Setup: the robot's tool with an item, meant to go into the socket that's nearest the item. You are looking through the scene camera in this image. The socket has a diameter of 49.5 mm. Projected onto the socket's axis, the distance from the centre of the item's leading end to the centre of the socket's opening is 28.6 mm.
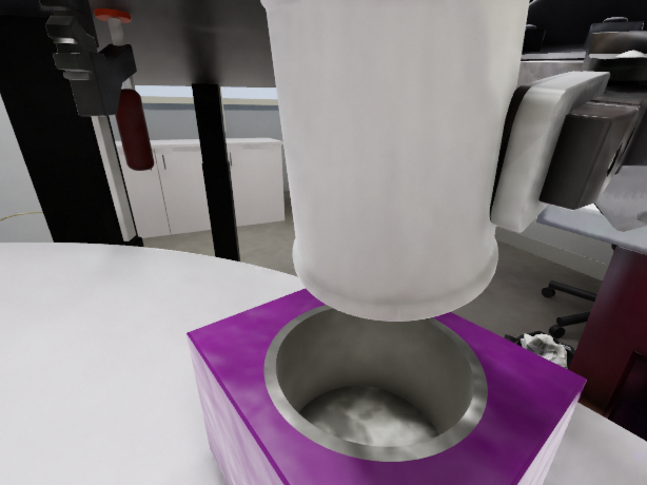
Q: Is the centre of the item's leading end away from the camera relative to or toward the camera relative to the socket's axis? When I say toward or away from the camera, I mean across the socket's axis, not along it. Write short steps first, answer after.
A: Bottom at (389, 251), socket at (371, 356)
Gap along the axis ≈ 28.6 mm
Pushed straight in, it lands at (381, 348)
Its miss has a component of 9.1 px away from the camera
Scale that way ≈ 2.52 px/mm
Offset = 9.1 / 2.52 = 3.6 mm
So: away
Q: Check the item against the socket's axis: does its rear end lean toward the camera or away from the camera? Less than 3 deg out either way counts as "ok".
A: toward
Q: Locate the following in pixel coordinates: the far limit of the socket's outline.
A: (376, 305)
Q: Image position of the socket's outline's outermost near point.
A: (362, 444)
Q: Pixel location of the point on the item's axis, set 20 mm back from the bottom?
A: (388, 171)
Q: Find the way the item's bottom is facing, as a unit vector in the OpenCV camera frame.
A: [0.13, 0.79, 0.60]
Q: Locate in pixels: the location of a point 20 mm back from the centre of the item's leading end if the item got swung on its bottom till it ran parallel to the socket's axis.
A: (397, 164)
